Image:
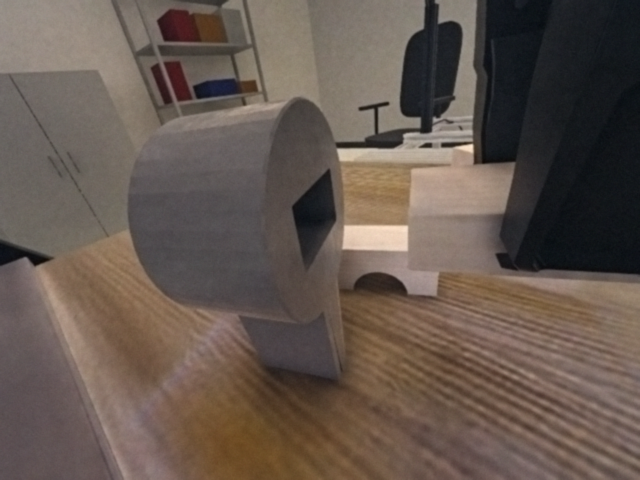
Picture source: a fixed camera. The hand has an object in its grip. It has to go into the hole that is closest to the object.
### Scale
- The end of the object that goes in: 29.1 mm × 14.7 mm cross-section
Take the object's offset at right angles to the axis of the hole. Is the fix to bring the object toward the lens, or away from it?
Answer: Away from the lens, 5.0 mm.
